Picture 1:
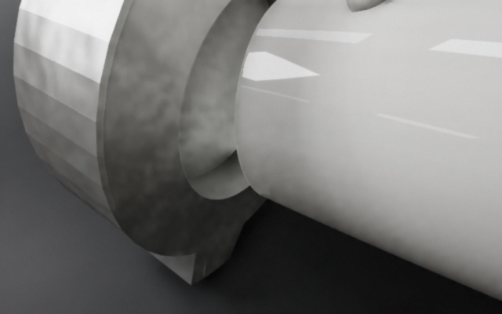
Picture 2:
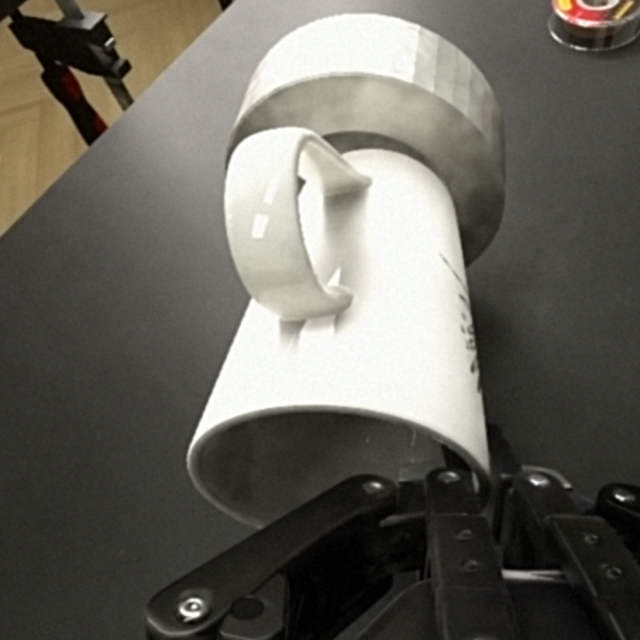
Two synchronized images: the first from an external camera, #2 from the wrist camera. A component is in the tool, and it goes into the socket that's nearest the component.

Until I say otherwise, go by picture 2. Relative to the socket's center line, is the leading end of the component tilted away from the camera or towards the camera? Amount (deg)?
11 degrees away

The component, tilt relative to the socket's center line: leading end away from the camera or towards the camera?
Away

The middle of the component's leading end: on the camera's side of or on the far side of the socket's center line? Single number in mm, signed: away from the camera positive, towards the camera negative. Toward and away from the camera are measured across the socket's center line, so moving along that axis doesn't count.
-1

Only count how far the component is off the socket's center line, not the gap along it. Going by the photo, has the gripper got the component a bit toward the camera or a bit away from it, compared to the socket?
A bit toward the camera, 1 mm.

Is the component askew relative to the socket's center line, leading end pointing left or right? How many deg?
0 degrees

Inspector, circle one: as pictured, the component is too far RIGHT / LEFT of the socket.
Right
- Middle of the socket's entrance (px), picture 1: [259, 100]
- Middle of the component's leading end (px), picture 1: [293, 101]
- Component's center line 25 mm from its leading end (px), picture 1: [365, 112]
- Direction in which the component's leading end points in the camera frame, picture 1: [-0.82, -0.22, 0.53]
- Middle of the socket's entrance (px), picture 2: [364, 207]
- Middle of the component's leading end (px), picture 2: [376, 224]
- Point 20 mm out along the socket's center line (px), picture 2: [358, 242]
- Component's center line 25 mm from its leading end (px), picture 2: [371, 262]
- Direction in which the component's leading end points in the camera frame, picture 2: [0.07, -0.79, 0.61]
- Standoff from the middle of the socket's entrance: 10 mm
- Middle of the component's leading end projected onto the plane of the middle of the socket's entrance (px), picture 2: [378, 208]
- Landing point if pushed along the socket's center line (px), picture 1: [269, 92]
